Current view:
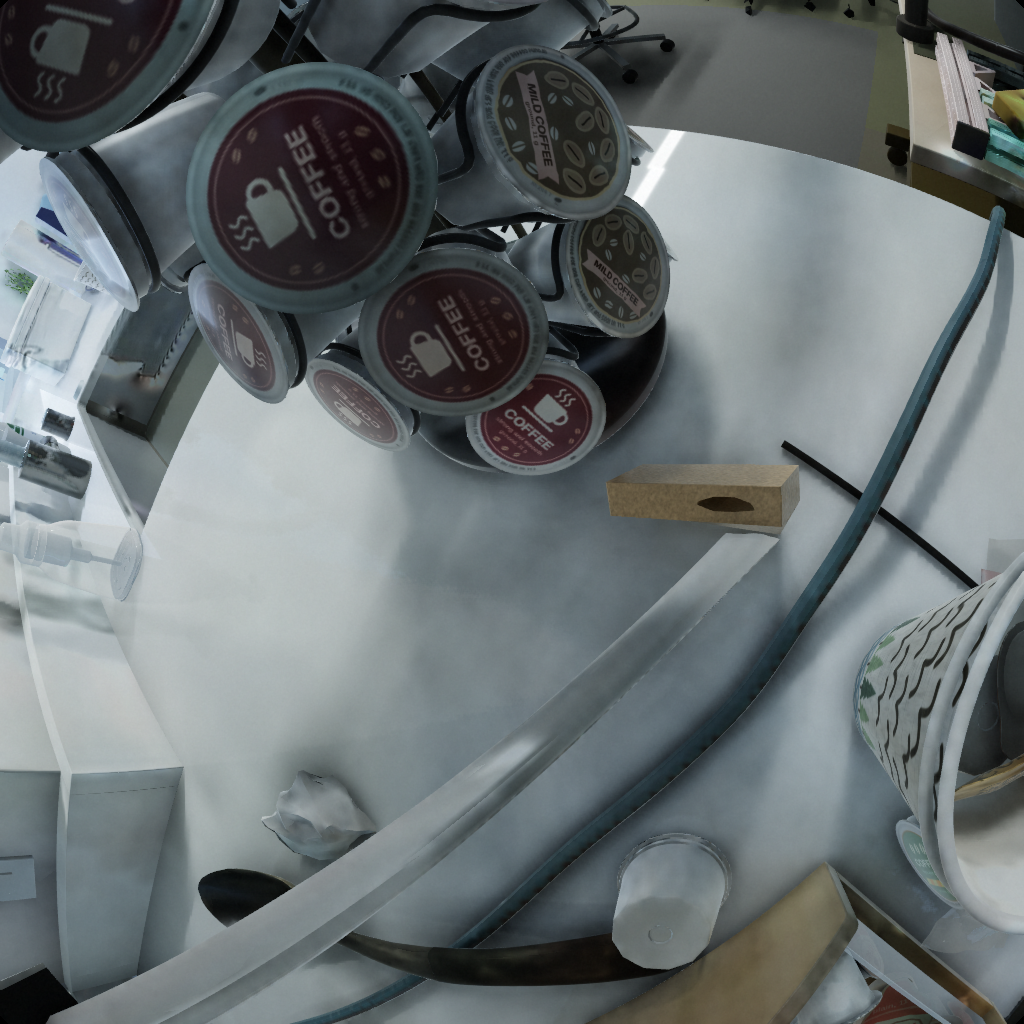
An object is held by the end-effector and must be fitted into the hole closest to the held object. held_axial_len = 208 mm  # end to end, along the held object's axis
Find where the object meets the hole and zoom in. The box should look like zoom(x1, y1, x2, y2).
zoom(620, 470, 810, 660)
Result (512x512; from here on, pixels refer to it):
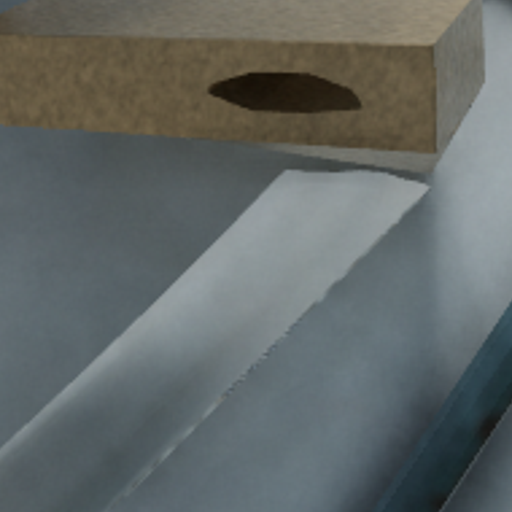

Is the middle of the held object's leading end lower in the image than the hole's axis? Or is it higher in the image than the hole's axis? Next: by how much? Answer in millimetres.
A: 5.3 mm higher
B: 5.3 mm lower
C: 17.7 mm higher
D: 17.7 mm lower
B

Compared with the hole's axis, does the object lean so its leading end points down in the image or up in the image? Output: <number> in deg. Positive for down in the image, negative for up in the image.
3

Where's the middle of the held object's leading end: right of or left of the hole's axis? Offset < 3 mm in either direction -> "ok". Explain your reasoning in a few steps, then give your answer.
Leading end at (357, 175), hole at (283, 92)
Gap along the axis ≈ 2.3 mm
Pushed straight in, it lands at (364, 167)
Its miss has a component of 95.3 px right
Scale that way ≈ 9.07 px/mm
Offset = 95.3 / 9.07 = 10.5 mm
So: right

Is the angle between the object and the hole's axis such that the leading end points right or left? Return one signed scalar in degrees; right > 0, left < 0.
-3

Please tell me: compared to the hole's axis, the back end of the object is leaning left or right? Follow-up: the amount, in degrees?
right, 3 degrees

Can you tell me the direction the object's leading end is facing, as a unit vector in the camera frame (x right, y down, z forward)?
[0.64, -0.27, 0.72]
